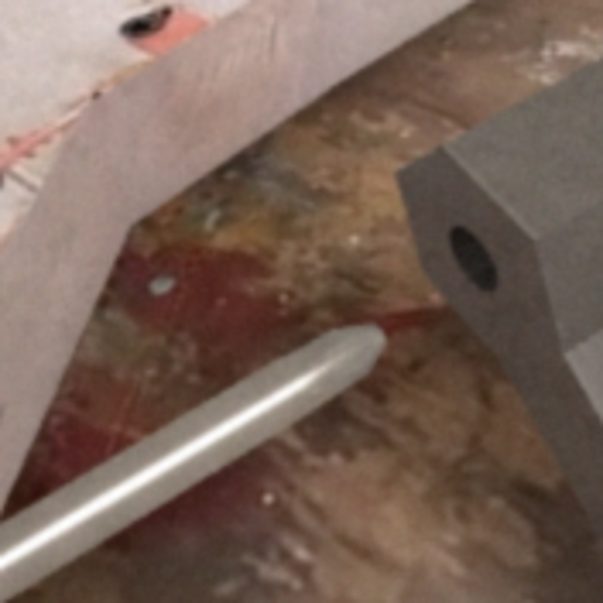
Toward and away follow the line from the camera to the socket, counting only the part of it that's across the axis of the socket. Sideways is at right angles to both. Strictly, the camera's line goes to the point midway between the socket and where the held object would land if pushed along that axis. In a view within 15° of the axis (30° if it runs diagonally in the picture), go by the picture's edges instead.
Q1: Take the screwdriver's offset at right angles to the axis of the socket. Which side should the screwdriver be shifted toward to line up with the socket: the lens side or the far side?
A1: the lens side
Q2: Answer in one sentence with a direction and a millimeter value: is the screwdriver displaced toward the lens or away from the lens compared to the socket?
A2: It is displaced 2.1 mm away from the lens.
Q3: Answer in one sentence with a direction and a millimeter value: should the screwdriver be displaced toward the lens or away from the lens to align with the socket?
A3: It should be displaced 2.1 mm toward the lens.
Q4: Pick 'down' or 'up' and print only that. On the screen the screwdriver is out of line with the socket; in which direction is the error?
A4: down
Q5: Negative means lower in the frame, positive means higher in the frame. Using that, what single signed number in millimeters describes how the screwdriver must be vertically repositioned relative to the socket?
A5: +1.6 mm
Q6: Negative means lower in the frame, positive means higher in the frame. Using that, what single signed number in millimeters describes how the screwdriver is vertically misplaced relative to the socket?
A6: -1.6 mm
